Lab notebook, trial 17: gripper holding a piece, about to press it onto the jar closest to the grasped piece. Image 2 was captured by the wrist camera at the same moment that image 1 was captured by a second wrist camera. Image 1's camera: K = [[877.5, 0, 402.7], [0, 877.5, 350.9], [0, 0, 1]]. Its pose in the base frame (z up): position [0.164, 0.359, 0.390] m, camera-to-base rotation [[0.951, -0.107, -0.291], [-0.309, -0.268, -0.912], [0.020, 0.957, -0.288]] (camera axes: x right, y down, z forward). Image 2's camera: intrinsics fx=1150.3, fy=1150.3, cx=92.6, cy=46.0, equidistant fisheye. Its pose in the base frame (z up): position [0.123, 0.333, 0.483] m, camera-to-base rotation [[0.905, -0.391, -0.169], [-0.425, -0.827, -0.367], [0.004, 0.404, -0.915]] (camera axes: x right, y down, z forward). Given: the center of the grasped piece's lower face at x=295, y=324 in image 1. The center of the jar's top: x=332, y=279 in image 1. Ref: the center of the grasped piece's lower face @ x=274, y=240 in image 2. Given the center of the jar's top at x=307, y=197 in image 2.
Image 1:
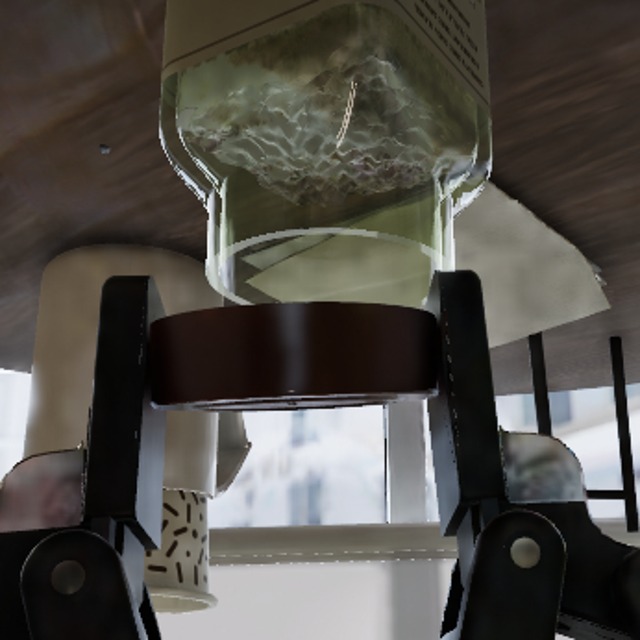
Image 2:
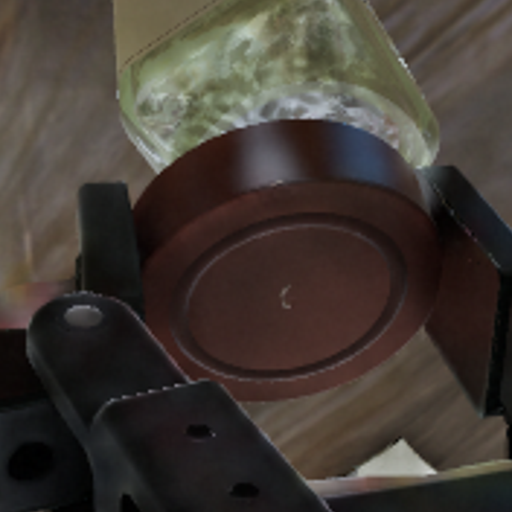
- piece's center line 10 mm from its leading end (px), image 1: x=297, y=387
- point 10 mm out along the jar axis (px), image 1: x=331, y=340
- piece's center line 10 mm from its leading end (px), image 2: x=286, y=290
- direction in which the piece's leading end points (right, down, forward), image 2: [-0.05, -0.57, 0.82]
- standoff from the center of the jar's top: 6 mm
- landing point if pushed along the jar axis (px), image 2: x=268, y=217
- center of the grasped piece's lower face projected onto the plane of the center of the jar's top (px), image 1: x=295, y=286

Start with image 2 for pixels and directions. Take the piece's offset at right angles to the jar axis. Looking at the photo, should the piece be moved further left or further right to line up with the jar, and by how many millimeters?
Further right, 6 mm

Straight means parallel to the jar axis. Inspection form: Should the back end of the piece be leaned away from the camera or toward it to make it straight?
The back end should be leaned 11° toward the camera.

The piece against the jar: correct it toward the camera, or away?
toward the camera

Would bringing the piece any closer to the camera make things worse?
No
